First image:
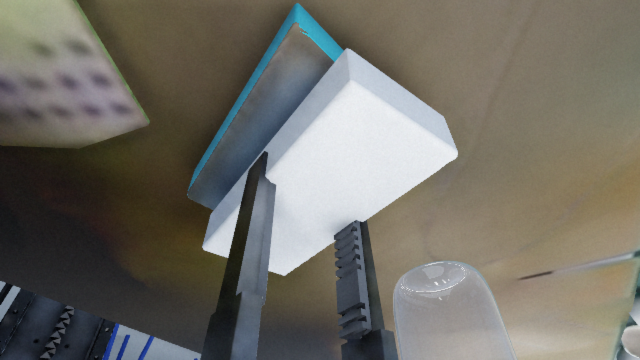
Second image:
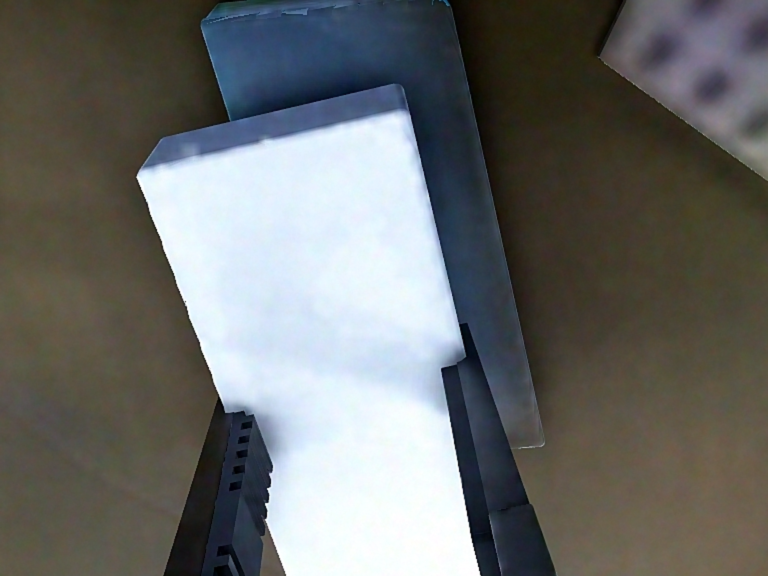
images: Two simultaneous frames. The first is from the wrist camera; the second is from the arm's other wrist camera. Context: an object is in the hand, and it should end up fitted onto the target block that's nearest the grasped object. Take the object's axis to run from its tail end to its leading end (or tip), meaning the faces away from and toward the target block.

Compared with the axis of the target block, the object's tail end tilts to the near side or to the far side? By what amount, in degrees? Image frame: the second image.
Near side, 1°
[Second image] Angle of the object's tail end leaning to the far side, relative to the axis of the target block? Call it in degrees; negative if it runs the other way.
-1
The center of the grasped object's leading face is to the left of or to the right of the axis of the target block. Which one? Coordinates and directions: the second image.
Left
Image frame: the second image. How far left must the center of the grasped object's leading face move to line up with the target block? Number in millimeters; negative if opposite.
-10
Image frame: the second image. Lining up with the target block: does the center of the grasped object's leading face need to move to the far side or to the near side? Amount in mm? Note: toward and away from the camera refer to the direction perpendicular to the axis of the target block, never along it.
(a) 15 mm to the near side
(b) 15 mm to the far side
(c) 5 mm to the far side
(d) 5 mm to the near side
a
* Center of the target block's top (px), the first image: [270, 158]
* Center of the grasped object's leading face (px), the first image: [309, 174]
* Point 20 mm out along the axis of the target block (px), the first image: [266, 192]
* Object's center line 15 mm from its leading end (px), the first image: [309, 203]
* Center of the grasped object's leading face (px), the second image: [350, 360]
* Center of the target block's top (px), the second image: [393, 263]
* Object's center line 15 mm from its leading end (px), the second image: [350, 401]
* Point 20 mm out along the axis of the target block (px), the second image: [399, 309]
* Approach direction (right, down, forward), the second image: [-0.04, -0.46, 0.89]
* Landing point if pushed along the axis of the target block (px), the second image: [349, 327]
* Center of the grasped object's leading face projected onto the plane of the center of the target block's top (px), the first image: [309, 153]
